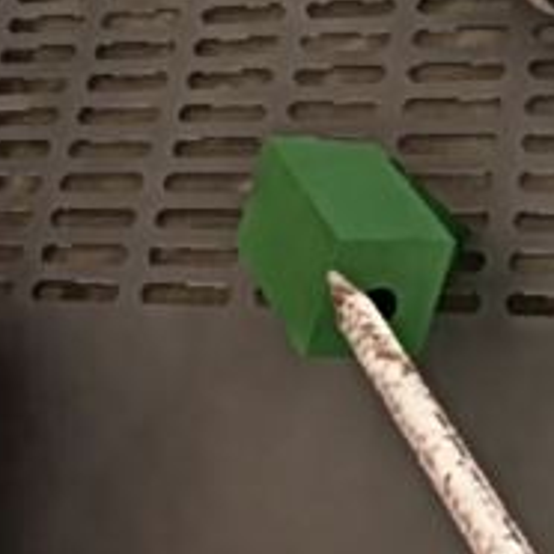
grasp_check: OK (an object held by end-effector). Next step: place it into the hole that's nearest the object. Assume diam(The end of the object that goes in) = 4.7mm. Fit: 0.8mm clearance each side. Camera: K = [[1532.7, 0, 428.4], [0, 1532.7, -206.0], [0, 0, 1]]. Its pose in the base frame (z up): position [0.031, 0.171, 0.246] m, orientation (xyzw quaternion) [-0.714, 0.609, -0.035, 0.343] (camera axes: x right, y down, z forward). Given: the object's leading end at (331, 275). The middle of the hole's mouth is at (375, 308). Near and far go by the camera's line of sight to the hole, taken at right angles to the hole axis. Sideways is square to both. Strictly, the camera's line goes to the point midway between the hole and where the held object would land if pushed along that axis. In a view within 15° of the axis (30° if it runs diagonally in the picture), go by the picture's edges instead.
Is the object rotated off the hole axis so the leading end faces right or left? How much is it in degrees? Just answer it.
1 degree right
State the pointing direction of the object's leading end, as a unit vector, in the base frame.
[0.54, 0.75, -0.38]
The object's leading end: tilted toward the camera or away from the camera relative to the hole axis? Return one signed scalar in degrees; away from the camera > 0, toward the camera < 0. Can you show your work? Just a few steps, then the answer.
Leading end at (331, 275)
30 mm back along its center line: (421, 422)
If it were straight, that would be at (432, 426)
The difference has a component of 10.1 px toward the camera
At about 6.34 px/mm, that's 10.1 / 6.34 = 1.6 mm
Its tail end leans asin(1.6 / 30) = 3° that way, so its leading end points away from the camera
Final answer: 3
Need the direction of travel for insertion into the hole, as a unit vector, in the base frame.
[0.54, 0.77, -0.33]
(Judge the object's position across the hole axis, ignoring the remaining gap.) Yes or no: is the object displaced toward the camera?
Yes
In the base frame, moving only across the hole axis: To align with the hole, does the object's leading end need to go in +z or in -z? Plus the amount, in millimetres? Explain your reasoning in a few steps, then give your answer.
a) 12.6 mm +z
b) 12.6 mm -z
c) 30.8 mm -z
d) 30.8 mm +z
Move right ≈ 2.3 mm, along [0.77, -0.61, -0.17]
Move away from the camera ≈ 13.1 mm, along [-0.33, -0.16, -0.93]
z: 2.3 × -0.17 + 13.1 × -0.93 = -12.6 mm
Final answer: b
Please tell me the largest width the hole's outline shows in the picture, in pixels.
49
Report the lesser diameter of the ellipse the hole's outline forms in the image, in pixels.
35
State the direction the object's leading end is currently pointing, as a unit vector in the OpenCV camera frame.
[-0.39, -0.27, 0.88]
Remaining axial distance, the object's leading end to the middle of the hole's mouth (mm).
4.2 mm
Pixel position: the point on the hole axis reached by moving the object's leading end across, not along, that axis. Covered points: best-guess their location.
(388, 326)
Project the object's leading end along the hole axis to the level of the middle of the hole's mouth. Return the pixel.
(319, 257)
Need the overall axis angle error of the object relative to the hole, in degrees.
3
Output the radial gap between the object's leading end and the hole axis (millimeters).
13.3
